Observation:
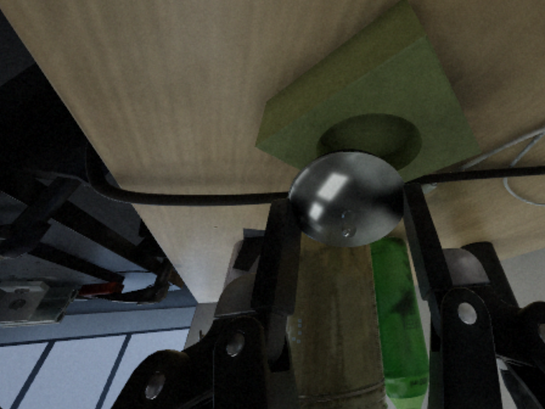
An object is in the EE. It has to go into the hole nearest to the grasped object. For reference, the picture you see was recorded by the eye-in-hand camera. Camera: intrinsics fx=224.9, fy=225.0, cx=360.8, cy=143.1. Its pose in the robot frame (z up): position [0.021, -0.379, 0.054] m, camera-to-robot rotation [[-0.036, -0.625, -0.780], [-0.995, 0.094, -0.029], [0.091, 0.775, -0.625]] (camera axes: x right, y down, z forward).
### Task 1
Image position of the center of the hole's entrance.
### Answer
x=369, y=152
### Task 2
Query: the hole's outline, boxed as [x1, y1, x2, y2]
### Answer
[315, 113, 421, 178]
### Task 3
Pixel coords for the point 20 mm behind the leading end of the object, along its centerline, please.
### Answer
x=348, y=226
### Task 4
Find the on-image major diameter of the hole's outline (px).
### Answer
107 px
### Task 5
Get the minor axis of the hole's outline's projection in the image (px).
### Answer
64 px
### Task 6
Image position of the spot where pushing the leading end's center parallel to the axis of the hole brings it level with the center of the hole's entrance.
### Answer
x=345, y=153
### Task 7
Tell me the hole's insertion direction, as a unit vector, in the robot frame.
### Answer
[0.00, 0.00, -1.00]
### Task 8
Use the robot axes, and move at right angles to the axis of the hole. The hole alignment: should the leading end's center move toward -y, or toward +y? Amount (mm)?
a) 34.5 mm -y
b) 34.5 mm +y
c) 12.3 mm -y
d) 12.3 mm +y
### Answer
c
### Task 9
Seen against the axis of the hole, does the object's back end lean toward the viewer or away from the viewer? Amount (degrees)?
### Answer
Toward, 26°
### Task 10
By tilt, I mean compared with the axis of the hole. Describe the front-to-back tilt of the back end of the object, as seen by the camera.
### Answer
Leaning toward the camera
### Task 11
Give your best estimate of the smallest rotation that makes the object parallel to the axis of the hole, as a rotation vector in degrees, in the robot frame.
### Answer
[0, -26, 0]
